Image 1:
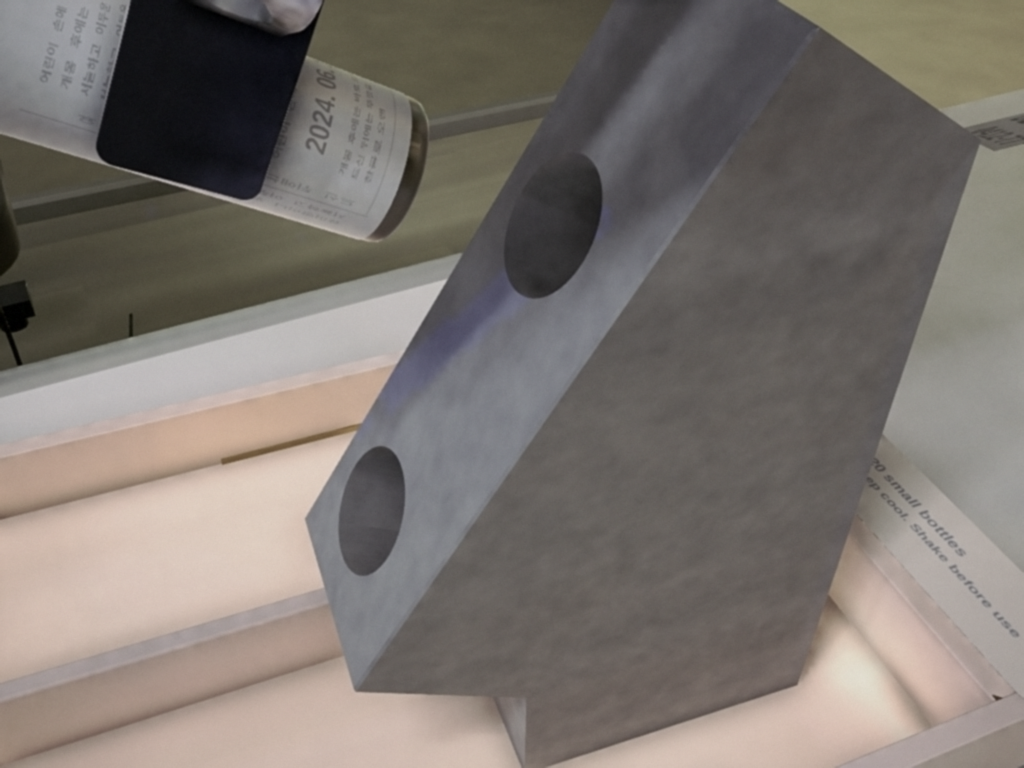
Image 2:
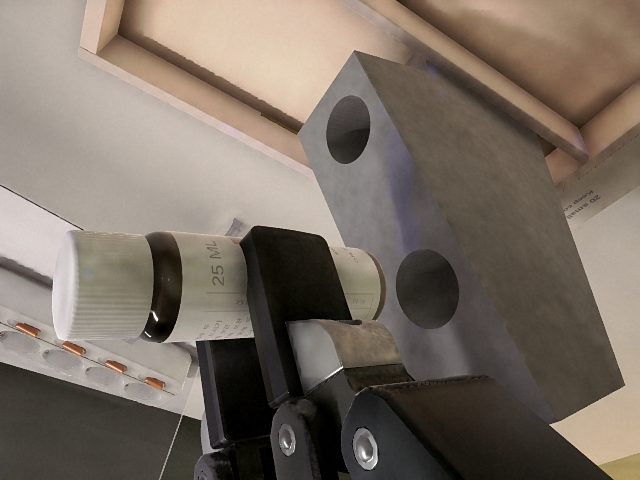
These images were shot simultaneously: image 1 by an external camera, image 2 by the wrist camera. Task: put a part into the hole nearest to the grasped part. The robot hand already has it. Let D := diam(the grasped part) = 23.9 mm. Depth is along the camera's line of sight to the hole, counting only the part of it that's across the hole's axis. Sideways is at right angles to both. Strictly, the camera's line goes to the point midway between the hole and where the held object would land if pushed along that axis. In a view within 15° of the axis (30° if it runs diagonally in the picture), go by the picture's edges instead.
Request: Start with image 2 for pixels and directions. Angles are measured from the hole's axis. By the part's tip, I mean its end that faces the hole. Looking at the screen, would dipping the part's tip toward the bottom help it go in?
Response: No

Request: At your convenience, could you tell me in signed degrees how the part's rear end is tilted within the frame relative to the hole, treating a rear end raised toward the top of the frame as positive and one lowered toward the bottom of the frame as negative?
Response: +6°

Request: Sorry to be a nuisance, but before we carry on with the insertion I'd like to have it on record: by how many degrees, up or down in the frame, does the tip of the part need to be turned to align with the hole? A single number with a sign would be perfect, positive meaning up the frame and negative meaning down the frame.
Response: +6°

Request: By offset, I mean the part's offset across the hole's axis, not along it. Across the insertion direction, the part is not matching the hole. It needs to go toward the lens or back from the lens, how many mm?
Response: Back from the lens, 0.8 mm.

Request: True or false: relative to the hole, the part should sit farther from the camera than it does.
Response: True

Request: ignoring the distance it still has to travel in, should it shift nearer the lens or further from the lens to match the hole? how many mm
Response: further from the lens, 0.8 mm

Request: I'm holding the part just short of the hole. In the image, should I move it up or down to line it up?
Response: down

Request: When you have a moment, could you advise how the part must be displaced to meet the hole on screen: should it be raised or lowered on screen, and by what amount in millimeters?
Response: Lowered, 2.5 mm

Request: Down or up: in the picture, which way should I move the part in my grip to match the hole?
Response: down

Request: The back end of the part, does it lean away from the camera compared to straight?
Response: No

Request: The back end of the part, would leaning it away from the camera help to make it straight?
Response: Yes

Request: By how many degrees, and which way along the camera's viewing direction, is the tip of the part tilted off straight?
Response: 2° away from the camera
